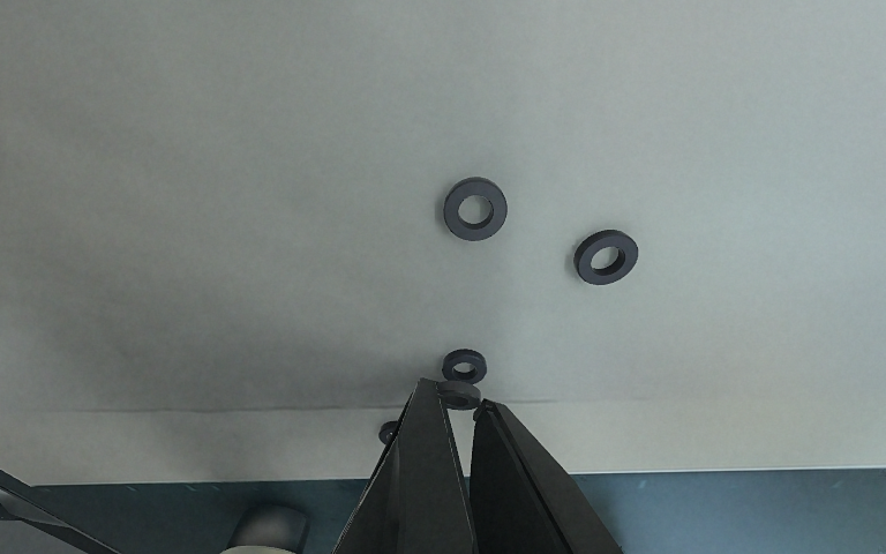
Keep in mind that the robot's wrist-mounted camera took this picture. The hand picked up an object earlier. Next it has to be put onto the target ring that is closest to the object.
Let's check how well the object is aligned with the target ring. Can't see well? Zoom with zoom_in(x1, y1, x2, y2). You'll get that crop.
zoom_in(380, 320, 500, 440)
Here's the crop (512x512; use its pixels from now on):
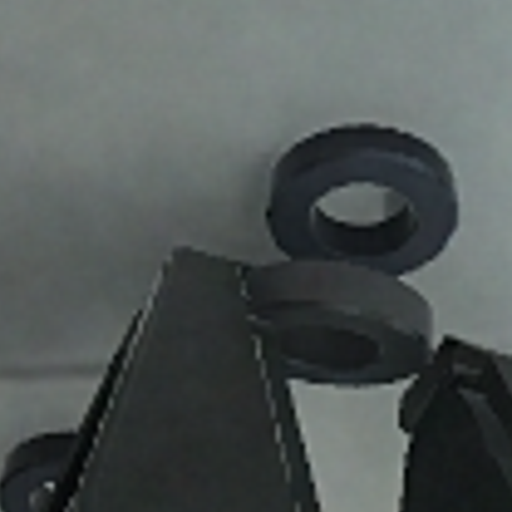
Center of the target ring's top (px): (363, 222)
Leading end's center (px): (330, 302)
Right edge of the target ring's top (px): (461, 220)
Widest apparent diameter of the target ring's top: 194 px
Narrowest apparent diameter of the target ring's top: 131 px
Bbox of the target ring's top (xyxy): [267, 154, 460, 285]
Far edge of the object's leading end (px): (336, 342)
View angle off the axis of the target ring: 49.7°
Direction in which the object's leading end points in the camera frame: [0.12, -0.73, 0.67]
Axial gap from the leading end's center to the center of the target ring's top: 4.6 mm
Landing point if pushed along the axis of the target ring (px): (329, 222)
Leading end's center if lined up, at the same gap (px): (367, 302)
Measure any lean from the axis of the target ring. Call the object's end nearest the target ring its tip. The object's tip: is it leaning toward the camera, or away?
toward
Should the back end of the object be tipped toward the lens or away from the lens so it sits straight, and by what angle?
Toward the lens, 14.8°
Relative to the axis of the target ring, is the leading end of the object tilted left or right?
Right
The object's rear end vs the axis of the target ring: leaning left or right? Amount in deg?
Left, 6.5°
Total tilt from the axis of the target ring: 16.1°
